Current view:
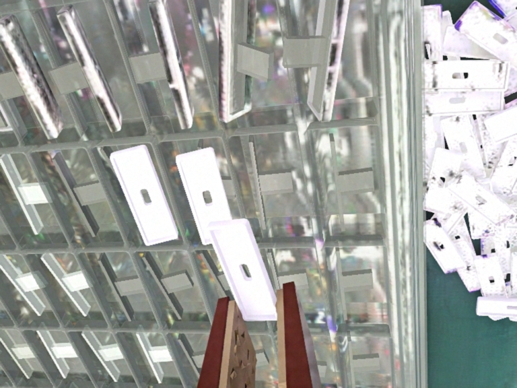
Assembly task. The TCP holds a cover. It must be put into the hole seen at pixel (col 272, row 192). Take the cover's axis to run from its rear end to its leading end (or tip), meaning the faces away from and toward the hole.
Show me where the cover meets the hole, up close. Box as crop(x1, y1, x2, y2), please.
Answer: crop(120, 50, 420, 350)
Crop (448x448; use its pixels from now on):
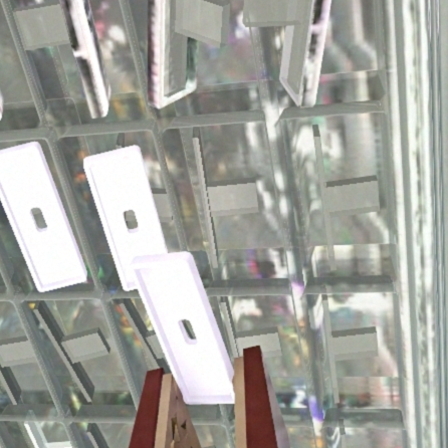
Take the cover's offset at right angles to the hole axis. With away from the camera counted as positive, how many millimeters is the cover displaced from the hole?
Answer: 12.1 mm
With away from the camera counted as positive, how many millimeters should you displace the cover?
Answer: -12.1 mm
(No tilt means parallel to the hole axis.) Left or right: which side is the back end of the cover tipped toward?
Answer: Left
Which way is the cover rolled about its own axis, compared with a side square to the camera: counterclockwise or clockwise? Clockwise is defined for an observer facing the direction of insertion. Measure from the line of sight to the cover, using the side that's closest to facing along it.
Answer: Counterclockwise
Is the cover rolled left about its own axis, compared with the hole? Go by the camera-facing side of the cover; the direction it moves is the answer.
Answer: Yes
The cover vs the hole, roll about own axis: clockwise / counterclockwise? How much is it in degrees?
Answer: 6° counterclockwise
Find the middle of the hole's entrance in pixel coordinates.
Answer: (228, 212)
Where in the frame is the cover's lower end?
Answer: (190, 326)
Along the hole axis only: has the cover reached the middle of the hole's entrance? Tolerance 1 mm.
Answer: No
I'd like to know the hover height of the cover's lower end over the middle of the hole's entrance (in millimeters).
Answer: 23.2
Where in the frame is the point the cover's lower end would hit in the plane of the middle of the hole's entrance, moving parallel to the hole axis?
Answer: (210, 254)
